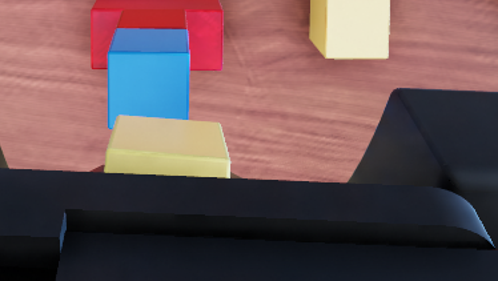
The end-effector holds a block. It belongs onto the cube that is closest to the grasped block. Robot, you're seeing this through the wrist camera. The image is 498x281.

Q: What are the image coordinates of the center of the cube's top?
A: (148, 91)
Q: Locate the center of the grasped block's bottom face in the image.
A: (164, 168)
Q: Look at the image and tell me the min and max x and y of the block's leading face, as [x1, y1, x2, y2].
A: [107, 113, 220, 223]
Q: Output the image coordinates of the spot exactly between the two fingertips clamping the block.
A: (159, 181)
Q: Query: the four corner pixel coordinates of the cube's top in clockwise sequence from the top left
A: (106, 51), (190, 52), (189, 132), (106, 130)
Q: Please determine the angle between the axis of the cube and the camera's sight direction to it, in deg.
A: 22.6
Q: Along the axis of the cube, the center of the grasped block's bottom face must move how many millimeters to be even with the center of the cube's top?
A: 35.9 mm
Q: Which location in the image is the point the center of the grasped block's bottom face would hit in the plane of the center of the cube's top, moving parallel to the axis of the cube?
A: (165, 113)
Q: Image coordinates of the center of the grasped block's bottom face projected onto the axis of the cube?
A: (143, 141)
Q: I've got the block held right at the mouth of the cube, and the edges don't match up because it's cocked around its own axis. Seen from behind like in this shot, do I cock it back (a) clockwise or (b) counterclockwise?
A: b
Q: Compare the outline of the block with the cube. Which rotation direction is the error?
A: Clockwise
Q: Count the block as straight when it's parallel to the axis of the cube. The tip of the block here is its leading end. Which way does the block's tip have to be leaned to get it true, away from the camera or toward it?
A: Toward
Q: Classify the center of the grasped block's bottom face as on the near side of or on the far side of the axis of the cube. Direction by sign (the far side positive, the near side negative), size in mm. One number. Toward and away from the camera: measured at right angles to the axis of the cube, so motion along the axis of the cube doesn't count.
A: 7.7
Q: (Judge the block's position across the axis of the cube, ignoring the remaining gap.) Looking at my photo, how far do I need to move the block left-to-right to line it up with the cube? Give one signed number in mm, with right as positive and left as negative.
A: -6.3 mm
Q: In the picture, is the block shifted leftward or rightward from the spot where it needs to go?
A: It's shifted rightward.
